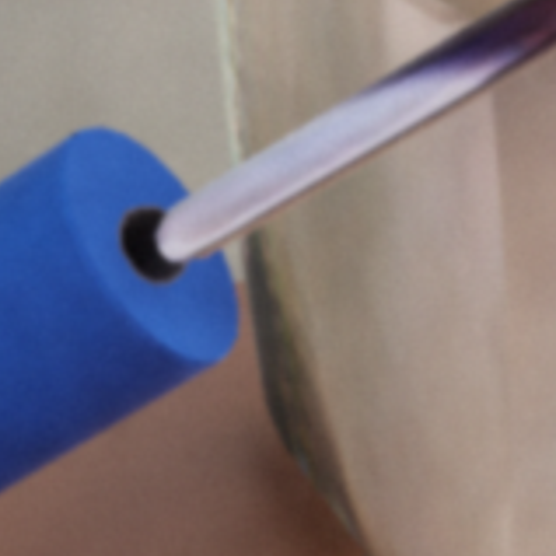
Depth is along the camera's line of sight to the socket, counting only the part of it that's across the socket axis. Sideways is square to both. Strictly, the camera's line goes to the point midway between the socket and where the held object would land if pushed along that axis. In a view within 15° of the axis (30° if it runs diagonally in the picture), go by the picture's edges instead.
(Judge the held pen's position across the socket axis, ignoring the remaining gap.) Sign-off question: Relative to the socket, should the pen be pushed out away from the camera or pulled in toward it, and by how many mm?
Out away from the camera, 4.0 mm
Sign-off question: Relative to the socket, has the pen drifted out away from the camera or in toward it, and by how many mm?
In toward the camera, 4.0 mm
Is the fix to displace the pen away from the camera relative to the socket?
Yes
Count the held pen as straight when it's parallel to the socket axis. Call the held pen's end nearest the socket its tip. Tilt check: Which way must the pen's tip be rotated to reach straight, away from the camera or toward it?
The tip must be rotated 4° away from the camera.
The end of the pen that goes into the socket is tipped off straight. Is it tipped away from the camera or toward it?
toward
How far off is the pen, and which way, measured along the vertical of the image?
0.6 mm toward the bottom
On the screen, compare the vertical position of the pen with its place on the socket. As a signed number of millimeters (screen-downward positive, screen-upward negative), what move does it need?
-0.6 mm
